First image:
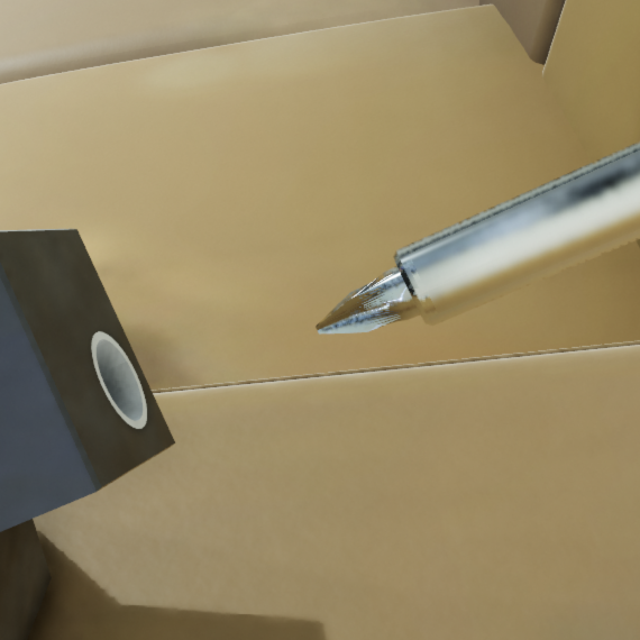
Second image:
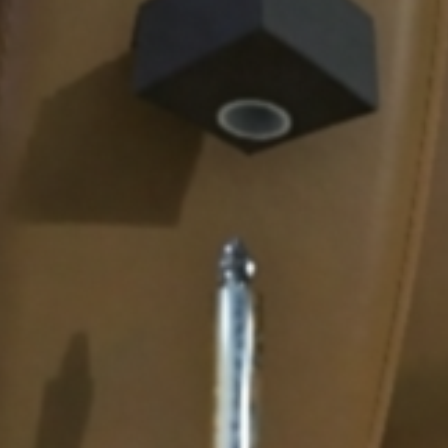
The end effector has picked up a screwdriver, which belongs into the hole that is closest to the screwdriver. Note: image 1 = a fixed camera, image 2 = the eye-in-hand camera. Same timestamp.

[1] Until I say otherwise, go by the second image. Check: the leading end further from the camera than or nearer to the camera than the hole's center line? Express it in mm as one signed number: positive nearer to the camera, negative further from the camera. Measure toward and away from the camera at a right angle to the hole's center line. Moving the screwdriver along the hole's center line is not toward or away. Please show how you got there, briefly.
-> The second image: leading end at (235, 237), hole at (254, 120)
The first image: leading end at (317, 329), hole at (119, 379)
Let g be the gap along the axis, d the offset away from the second image's camera, and s the offset to the right in the second image
s ≈ -2.7 mm
In the second image it looks 22.1 mm out along the axis: 0.83 g + 0.56 d + 0.01 s = 22.1
In the first image it looks 4.3 mm across the axis (down is positive): 0.73 d - 0.69 s = 4.3
Solving: g = 24.4 mm, d = 3.3 mm
Answer: -3.3
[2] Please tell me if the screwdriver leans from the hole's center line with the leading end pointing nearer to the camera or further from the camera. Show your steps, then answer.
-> If it were straight, the screwdriver would be seen about 64° from end-on
It's seen about 68° from end-on
Its tail end leans 68 - 64 = 4° further from the camera, so its leading end points nearer to the camera
Answer: nearer
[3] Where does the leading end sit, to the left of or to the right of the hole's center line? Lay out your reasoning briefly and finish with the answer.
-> Leading end at (235, 237), hole at (254, 120)
Gap along the axis ≈ 24.4 mm
Pushed straight in, it lands at (239, 127)
Its miss has a component of 15.0 px to the left
Scale that way ≈ 5.54 px/mm
Offset = 15.0 / 5.54 = 2.7 mm
Answer: left
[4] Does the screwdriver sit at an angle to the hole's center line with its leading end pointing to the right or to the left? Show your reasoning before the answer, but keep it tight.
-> Leading end at (235, 237)
30 mm back along its center line: (235, 396)
If it were straight, that would be at (225, 392)
The difference has a component of 10.4 px to the right
At about 5.86 px/mm, that's 10.4 / 5.86 = 1.8 mm
Its tail end leans asin(1.8 / 30) = 3° that way, so its leading end points to the left
Answer: left
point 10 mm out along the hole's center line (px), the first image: (190, 347)
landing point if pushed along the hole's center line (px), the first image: (135, 410)
